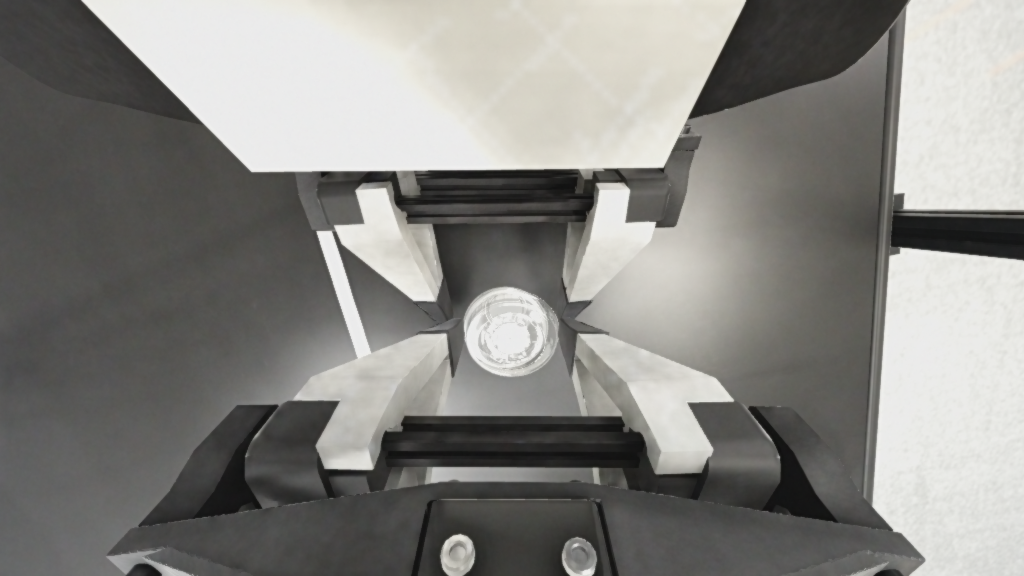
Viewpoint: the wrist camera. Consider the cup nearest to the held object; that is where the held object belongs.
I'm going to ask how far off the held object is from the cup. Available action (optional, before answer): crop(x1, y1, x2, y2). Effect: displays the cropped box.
crop(450, 270, 620, 440)
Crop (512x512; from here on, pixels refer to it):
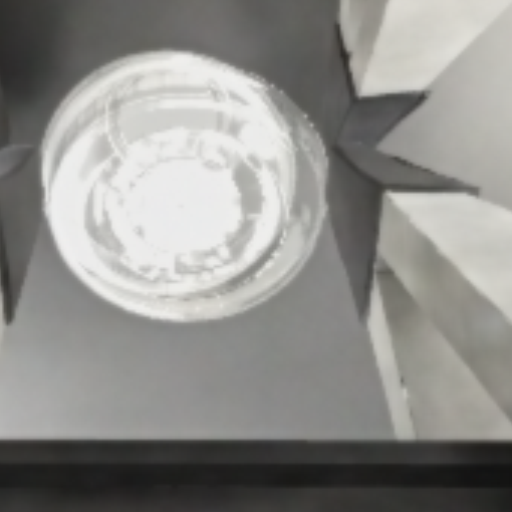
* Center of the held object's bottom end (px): [185, 190]
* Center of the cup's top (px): [167, 178]
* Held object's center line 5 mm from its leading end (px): [185, 207]
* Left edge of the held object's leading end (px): [38, 190]
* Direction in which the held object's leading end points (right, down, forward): [0.00, -0.44, 0.90]
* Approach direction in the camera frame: [-0.01, -0.23, 0.97]
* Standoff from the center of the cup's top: 5.7 mm
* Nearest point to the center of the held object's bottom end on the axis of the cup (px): [167, 190]
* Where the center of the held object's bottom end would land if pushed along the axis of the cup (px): [184, 178]
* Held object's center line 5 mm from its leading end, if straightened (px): [185, 201]
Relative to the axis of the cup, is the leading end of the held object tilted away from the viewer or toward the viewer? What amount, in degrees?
Toward, 12°
